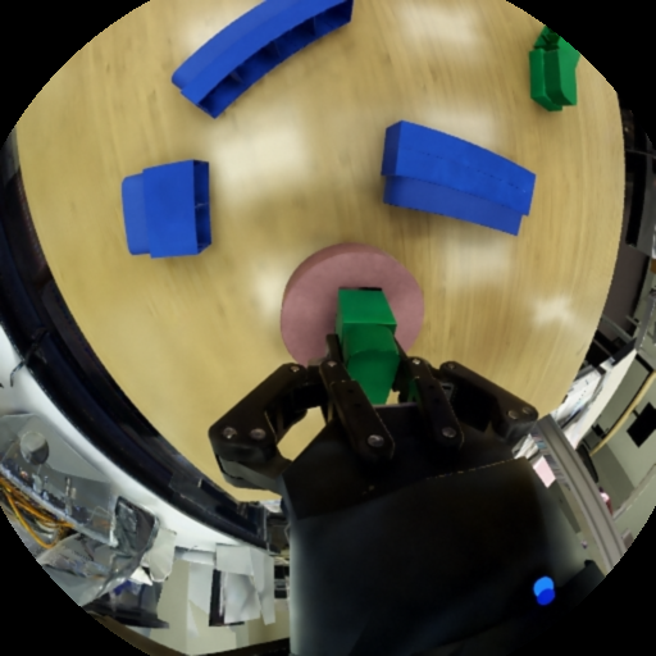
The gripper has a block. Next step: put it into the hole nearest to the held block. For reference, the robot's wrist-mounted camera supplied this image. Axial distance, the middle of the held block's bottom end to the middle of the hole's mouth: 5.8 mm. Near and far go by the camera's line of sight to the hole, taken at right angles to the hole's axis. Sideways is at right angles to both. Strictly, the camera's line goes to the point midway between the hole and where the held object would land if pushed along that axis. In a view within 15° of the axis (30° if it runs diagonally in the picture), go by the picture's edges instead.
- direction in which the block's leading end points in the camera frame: [-0.03, -0.60, 0.80]
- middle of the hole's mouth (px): (355, 325)
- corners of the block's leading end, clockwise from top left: (338, 289), (383, 291), (370, 358), (333, 358)
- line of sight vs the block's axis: 38°
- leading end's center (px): (356, 327)
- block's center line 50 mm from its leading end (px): (366, 378)

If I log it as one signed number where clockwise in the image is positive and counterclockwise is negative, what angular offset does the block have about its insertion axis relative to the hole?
-2°

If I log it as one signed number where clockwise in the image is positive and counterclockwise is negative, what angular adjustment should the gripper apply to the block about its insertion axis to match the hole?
2°

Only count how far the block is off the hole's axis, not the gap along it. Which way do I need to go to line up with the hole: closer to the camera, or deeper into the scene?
Deeper into the scene.

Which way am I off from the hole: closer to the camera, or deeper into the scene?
Closer to the camera.
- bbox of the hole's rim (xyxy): [332, 286, 382, 358]
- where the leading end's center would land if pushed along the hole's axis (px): (354, 323)

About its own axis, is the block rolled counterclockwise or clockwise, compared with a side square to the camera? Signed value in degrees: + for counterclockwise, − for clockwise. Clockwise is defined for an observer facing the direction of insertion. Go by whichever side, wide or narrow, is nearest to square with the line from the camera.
-15

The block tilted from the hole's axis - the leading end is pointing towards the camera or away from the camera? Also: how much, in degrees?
towards, 3°

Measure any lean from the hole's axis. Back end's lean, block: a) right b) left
b

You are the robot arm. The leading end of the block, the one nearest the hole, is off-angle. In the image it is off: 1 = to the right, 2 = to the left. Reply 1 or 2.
1
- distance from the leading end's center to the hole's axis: 1.9 mm
